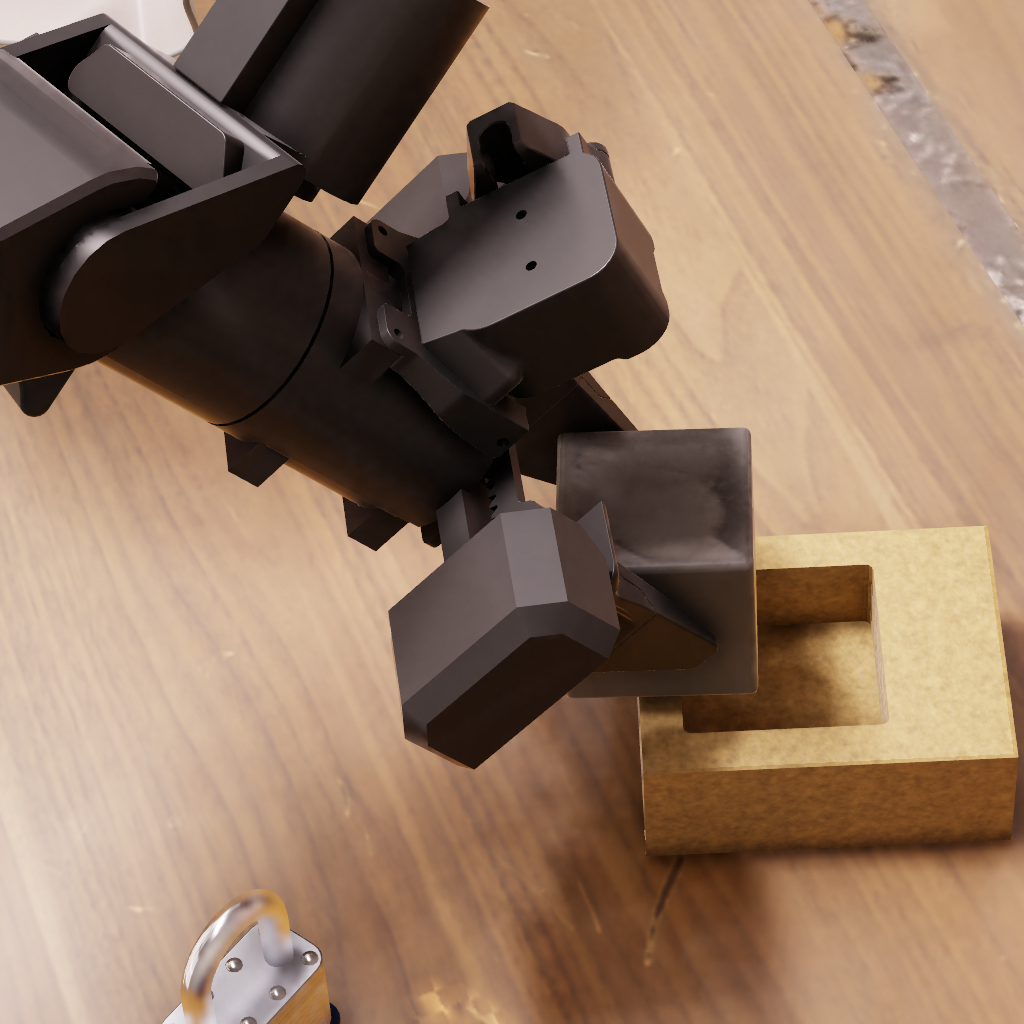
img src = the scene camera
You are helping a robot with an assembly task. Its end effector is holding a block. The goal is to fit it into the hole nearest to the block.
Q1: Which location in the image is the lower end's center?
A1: (662, 627)
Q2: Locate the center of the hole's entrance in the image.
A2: (779, 647)
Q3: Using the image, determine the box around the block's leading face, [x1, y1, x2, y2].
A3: [565, 555, 758, 701]
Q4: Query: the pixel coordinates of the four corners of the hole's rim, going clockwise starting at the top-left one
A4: (673, 573), (872, 564), (889, 724), (683, 733)
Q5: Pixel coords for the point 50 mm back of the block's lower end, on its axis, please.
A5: (654, 505)
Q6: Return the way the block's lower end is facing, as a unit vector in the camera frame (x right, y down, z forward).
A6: [0.07, 0.69, 0.72]
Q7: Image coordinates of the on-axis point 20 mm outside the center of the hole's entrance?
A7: (780, 603)
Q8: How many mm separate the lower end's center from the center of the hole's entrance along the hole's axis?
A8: 5.6 mm
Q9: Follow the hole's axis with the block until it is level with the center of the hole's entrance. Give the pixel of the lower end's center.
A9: (662, 639)
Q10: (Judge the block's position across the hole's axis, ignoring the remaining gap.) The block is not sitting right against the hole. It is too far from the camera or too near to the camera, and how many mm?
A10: Too far from the camera, by 3.0 mm.
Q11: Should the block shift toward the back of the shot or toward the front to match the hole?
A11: Toward the front
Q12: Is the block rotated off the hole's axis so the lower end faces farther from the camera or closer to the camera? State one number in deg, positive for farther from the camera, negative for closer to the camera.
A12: -3.9
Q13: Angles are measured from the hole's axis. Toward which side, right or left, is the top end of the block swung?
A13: left
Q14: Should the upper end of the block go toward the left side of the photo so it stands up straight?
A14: No
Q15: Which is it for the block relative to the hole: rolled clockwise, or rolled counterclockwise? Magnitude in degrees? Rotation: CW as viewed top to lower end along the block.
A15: Clockwise, 2.8 deg
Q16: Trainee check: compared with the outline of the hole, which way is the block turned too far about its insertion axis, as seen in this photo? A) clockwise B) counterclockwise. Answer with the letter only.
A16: A
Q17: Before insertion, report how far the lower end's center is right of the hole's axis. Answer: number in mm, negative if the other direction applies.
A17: -33.3
